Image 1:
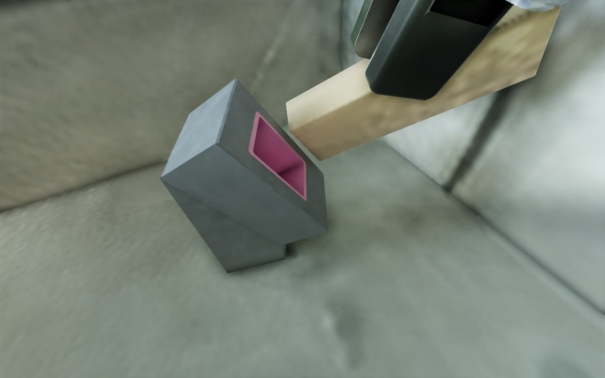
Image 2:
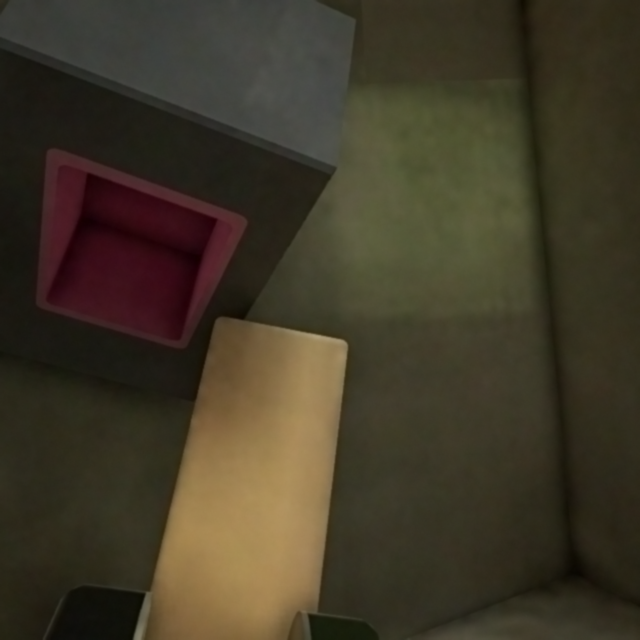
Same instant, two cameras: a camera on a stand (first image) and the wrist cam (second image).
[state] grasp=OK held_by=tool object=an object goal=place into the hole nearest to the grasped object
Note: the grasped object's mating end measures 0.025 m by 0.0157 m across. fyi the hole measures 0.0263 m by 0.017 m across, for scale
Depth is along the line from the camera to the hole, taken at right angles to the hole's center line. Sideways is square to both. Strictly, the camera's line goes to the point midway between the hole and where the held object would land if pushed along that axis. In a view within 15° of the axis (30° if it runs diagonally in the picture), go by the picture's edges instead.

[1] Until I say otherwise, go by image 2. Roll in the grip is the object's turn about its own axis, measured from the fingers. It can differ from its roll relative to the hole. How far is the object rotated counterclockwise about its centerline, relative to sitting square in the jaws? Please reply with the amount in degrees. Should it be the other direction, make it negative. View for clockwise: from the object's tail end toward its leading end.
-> 1

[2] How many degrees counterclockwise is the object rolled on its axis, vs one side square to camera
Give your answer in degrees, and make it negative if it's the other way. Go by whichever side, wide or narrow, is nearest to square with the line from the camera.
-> -4

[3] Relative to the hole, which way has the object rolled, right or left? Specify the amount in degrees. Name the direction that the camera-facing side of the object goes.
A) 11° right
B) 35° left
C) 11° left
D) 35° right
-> C

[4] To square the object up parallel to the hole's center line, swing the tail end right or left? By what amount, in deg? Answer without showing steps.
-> 1° left

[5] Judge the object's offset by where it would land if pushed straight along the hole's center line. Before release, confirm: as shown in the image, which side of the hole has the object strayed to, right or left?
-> Right

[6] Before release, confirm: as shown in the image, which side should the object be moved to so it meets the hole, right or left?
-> Left

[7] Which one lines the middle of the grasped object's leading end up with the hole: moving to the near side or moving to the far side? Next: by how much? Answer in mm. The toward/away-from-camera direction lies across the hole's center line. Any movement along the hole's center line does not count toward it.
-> 11.9 mm to the near side

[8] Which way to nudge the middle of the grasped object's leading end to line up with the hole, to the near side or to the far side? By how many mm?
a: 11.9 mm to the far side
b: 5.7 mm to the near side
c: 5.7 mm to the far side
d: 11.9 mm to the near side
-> d

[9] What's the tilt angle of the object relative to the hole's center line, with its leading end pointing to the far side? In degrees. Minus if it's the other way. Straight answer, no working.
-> -2

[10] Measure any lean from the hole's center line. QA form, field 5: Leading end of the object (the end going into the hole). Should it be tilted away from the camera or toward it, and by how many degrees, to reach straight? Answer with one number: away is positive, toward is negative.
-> 2°
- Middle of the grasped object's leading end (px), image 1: [303, 134]
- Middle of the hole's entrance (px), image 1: [282, 158]
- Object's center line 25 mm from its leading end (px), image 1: [361, 105]
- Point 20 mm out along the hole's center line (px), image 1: [336, 131]
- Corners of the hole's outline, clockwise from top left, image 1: [259, 115], [303, 162], [304, 197], [252, 152]
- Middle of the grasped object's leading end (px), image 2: [269, 370]
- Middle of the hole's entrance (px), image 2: [129, 268]
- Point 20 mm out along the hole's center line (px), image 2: [73, 435]
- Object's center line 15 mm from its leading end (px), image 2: [252, 485]
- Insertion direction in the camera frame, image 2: [0.10, -0.83, 0.55]
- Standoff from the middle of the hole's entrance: 2.4 mm
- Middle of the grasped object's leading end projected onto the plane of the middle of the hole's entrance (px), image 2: [272, 355]
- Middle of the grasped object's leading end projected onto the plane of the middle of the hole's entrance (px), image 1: [298, 136]
